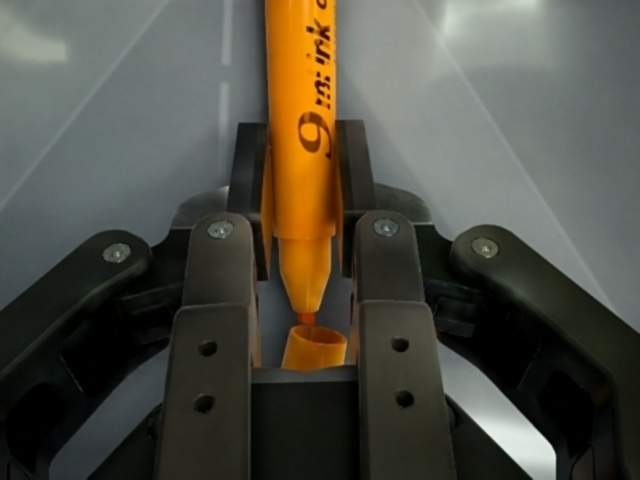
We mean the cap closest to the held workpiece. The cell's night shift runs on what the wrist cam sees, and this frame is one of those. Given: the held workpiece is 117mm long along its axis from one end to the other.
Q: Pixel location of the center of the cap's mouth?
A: (318, 334)
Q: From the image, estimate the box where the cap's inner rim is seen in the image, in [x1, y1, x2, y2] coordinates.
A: [294, 326, 342, 344]
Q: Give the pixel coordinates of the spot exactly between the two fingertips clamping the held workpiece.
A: (302, 153)
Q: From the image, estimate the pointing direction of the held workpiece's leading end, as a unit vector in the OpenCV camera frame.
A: [0.01, 0.99, 0.15]
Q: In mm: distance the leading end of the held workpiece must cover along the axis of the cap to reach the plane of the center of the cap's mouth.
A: 1.1 mm
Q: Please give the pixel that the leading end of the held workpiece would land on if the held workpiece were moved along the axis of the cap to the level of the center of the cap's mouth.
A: (307, 330)
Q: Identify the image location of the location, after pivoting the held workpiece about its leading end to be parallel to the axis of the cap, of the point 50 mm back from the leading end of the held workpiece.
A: (341, 148)
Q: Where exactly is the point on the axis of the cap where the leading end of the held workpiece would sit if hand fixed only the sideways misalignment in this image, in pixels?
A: (319, 331)
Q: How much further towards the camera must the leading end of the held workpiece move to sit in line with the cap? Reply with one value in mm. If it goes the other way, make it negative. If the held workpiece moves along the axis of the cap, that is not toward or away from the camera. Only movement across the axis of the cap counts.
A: +2.0
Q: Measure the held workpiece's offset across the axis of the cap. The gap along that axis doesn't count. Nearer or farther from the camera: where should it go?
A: nearer
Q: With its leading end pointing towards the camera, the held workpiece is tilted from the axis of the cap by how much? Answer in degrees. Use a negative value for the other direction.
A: -1
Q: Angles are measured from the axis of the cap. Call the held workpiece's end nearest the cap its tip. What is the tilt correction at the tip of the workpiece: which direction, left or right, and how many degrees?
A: Left, 11°
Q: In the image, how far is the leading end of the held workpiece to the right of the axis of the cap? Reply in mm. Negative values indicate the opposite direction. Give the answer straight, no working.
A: -3.3
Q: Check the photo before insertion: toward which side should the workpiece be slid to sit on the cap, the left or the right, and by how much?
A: The right, 3.3 mm
